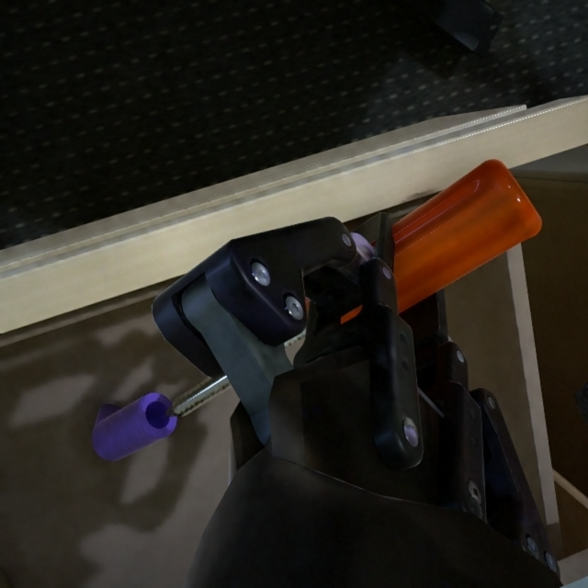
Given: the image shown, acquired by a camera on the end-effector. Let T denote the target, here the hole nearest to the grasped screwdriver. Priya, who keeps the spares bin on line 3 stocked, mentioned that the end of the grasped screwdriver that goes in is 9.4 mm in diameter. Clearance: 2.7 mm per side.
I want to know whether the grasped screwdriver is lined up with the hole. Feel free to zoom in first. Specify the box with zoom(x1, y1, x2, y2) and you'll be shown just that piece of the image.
zoom(120, 390, 220, 490)
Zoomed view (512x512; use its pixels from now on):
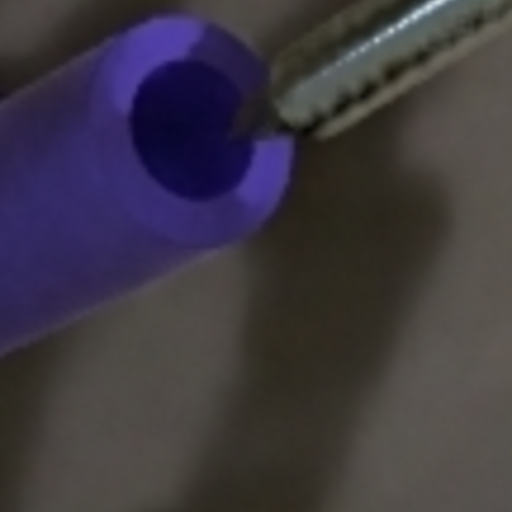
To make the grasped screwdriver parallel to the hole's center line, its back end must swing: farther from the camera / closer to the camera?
closer
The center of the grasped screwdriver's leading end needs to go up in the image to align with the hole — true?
yes
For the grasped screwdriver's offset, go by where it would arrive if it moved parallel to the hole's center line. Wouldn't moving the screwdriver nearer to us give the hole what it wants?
No
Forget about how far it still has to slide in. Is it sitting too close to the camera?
Yes
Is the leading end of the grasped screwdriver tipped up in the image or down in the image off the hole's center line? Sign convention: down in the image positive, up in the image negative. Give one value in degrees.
4
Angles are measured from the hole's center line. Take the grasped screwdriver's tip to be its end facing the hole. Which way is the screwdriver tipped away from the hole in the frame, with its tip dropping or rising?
dropping
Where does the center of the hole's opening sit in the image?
(193, 129)
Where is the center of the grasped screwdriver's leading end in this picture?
(232, 140)
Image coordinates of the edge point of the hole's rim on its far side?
(246, 102)
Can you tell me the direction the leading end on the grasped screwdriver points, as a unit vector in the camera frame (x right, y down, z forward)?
[-0.74, 0.51, 0.44]
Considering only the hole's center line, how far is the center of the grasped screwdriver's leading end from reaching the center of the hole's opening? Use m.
0.0102 m
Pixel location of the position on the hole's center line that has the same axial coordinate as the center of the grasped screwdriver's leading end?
(253, 97)
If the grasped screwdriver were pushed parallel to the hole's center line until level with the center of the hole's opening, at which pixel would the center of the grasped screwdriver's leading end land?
(172, 171)
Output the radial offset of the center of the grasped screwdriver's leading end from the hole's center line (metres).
0.0053 m
